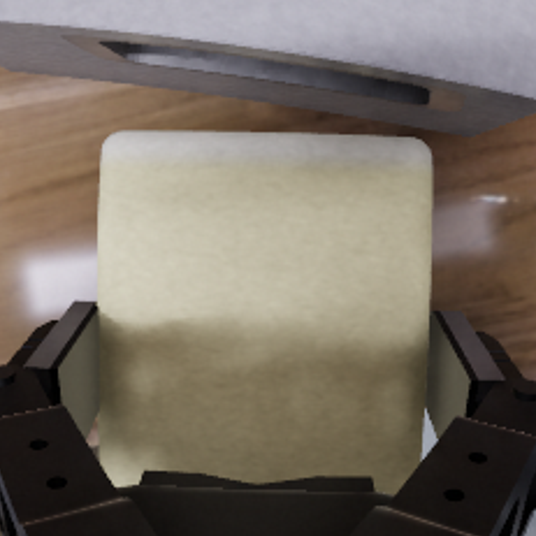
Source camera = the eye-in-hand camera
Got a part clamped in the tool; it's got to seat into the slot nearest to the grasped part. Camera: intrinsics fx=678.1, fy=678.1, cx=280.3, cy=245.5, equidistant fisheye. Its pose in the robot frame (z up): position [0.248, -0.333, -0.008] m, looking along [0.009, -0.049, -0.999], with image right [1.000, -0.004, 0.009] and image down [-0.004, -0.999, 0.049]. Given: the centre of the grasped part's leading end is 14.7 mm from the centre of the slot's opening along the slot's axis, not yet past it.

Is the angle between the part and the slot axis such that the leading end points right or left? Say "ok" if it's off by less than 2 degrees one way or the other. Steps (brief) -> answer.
Leading end at (273, 136)
50 mm back along its center line: (268, 359)
If it were straight, that would be at (240, 354)
The difference has a component of 27.6 px right
At about 4.44 px/mm, that's 27.6 / 4.44 = 6.2 mm
Its back end leans asin(6.2 / 50) = 7° that way, so its leading end points left
=> left

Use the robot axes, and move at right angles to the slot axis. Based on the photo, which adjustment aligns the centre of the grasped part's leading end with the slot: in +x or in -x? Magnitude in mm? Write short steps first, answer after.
Move right ≈ -3.1 mm, along [0.99, -0.15, -0.03]
Move away from the camera ≈ 0.6 mm, along [-0.03, 0.00, -1.00]
x: -3.1 × 0.99 + 0.6 × -0.03 = -3.1 mm
=> -x, 3.1 mm

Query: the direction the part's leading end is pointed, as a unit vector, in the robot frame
[0.03, 1.00, -0.07]

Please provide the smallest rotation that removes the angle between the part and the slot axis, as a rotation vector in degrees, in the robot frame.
[4, -1, -7]

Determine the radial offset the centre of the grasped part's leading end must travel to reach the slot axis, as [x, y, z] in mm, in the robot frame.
[-3.1, 0.5, -0.5]

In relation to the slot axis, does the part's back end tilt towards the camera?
yes

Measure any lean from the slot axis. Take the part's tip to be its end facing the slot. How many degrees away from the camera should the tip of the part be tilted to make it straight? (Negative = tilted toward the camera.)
-4°

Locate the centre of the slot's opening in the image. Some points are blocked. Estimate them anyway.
(269, 71)

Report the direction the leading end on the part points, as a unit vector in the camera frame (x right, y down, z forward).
[0.02, -1.00, 0.02]

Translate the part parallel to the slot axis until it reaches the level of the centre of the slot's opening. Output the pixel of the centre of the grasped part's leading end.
(283, 72)

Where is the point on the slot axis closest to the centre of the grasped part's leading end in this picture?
(259, 134)
